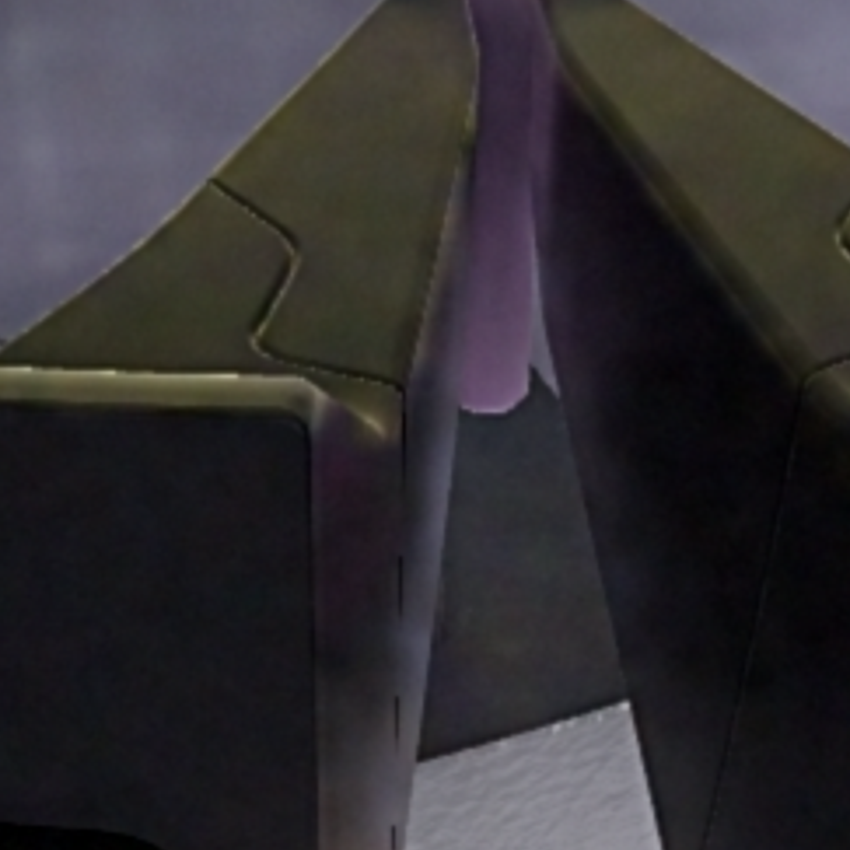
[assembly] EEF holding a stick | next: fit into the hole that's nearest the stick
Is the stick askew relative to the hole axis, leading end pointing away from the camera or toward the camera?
Toward
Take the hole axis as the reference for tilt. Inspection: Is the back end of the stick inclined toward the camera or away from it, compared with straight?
The back end is inclined 8° away from the camera.
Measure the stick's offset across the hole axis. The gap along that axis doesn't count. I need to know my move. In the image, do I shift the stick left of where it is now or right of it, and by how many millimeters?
Left of it, 4.5 mm
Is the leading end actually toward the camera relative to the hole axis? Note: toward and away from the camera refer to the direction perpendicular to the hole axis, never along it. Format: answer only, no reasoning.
No
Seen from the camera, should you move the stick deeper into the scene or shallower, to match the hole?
Shallower
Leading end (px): [486, 398]
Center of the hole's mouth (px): [411, 608]
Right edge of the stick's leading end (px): [528, 399]
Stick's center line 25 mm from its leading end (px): [496, 49]
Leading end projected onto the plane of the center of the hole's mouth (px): [474, 588]
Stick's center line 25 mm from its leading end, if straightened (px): [502, 69]
